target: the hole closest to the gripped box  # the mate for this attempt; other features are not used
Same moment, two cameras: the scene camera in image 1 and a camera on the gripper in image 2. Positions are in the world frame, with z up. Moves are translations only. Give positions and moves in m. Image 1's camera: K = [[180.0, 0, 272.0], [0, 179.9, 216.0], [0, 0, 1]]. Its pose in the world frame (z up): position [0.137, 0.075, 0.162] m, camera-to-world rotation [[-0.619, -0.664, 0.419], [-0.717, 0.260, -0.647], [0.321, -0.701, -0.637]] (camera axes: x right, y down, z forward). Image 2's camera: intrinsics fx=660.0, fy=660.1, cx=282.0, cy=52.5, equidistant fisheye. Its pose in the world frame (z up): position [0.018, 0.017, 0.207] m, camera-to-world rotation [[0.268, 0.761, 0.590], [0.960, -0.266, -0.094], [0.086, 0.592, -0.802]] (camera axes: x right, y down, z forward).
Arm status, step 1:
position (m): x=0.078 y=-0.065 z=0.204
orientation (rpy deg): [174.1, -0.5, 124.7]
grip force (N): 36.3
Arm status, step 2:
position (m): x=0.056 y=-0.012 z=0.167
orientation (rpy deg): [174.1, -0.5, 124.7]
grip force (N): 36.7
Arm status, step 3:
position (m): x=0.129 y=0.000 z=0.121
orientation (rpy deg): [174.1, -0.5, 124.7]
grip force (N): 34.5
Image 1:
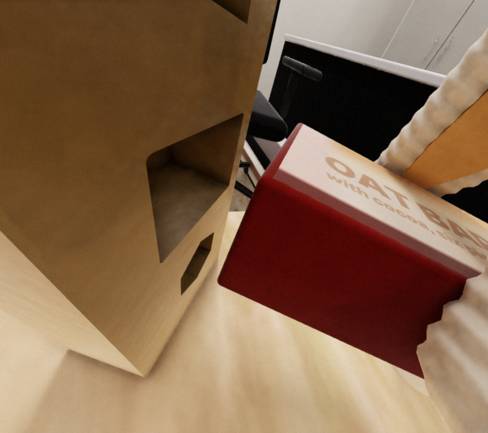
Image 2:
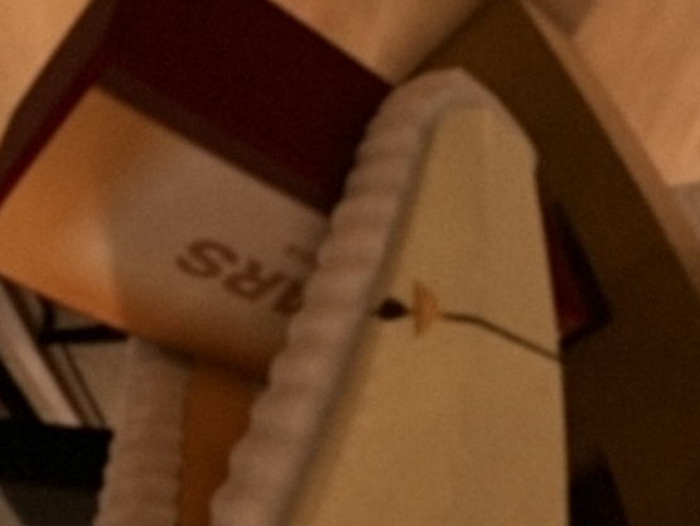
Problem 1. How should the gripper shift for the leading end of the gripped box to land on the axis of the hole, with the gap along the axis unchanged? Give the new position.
x=0.131 y=-0.003 z=0.113
